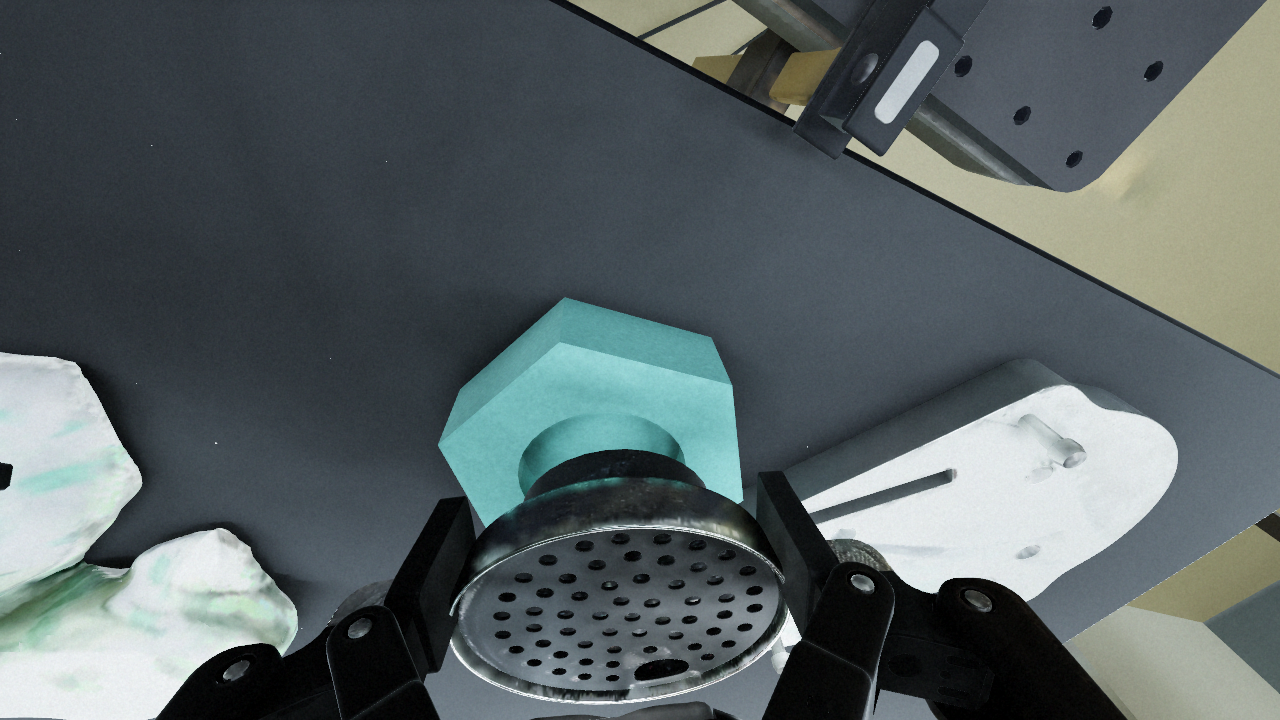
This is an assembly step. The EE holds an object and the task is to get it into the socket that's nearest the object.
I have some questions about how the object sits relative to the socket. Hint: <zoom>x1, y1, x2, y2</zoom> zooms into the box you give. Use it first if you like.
<zoom>390, 200, 890, 700</zoom>
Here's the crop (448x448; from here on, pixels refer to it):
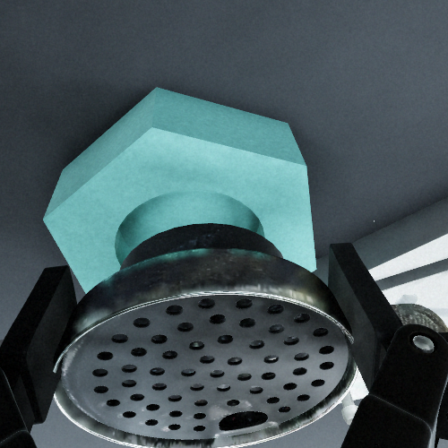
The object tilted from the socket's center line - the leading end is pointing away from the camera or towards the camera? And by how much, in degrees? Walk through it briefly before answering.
If it were straight, the object would be seen about 51° from end-on
It's seen about 52° from end-on
Its rear end leans 52 - 51 = 1° away from the camera, so its leading end points towards the camera
Final answer: 1° towards
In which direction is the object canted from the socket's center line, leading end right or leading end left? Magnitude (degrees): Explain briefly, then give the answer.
Leading end at [203, 283]
30 mm back along its center line: [208, 364]
If it were straight, that would be at [208, 362]
The difference has a component of 0.3 px right
At about 3.26 px/mm, that's 0.3 / 3.26 = 0.1 mm
Its rear end leans asin(0.1 / 30) = 0° that way
Final answer: 0°
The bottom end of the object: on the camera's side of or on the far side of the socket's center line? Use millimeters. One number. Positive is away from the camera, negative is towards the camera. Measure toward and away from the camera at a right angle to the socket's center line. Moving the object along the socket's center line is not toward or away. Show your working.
Leading end at [203, 283], socket at [191, 247]
Gap along the axis ≈ 31.7 mm
Pushed straight in, it lands at [200, 222]
Its miss has a component of 24.0 px towards the camera
Scale that way ≈ 1.65 px/mm
Offset = 24.0 / 1.65 = 14.5 mm
Final answer: -14.5
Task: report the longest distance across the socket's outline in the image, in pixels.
151
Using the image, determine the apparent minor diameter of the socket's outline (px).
105
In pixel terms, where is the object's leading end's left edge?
[117, 289]
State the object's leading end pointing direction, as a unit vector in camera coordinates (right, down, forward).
[-0.09, -0.56, 0.83]
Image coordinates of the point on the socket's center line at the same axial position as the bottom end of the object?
[192, 308]
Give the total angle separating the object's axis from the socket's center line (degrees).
1
